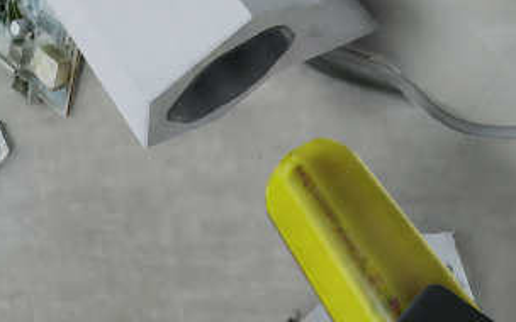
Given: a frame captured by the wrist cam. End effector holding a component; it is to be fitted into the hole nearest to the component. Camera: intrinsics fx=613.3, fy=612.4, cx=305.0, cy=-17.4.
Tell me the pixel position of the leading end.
(292, 158)

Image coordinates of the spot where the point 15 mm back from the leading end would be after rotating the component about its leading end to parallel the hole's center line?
(345, 228)

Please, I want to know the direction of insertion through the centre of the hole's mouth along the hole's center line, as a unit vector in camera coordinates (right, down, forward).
[-0.61, -0.72, 0.33]

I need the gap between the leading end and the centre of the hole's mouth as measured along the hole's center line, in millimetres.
19.4 mm

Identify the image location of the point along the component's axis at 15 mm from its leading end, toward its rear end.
(343, 226)

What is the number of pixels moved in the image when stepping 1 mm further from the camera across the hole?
1.5

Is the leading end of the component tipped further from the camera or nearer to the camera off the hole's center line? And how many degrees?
further, 14.0 degrees

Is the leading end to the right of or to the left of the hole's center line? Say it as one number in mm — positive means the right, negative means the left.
-0.6

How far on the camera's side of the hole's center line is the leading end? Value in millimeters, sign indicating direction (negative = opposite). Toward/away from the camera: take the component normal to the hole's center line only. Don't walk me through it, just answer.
0.4

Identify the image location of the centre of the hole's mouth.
(234, 75)

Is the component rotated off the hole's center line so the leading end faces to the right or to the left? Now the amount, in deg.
right, 0.2 degrees

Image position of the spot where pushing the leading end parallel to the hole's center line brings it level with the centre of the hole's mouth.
(231, 76)
